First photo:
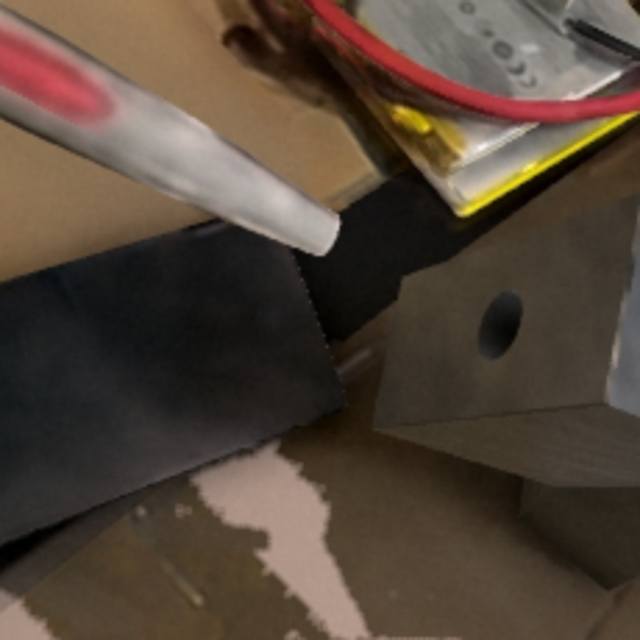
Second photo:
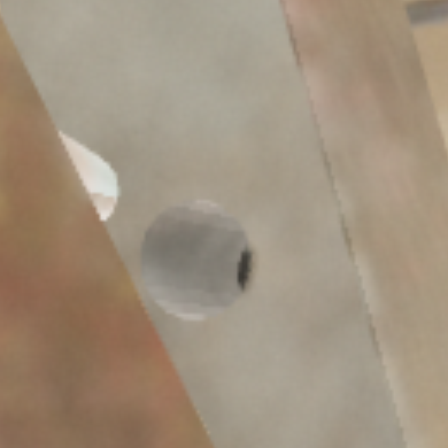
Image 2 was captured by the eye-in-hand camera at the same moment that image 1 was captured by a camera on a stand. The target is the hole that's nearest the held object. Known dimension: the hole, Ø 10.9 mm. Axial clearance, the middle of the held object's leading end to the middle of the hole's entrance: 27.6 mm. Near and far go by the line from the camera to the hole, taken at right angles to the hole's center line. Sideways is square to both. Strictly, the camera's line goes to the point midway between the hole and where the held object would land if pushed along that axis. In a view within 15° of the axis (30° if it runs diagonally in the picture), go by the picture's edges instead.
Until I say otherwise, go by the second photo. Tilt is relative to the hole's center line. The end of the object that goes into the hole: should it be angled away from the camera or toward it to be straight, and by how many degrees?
Toward the camera, 4°
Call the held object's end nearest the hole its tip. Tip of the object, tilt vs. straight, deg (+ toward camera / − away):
-4°
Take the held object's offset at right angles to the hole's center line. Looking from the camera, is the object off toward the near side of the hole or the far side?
Near side
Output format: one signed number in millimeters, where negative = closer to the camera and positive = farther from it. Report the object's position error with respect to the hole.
-2
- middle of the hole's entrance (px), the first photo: [499, 325]
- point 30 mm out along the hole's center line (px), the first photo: [315, 247]
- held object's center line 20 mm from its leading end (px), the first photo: [183, 159]
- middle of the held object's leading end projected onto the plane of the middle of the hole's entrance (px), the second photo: [219, 219]
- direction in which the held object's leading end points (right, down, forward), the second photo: [0.48, 0.15, 0.86]
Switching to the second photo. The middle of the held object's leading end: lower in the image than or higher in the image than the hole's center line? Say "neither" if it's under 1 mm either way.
higher
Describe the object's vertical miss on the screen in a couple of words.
Too far up
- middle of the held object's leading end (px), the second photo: [82, 191]
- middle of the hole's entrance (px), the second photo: [194, 259]
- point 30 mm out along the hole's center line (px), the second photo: [40, 235]
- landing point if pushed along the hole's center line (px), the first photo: [492, 307]
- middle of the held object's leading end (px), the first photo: [328, 235]
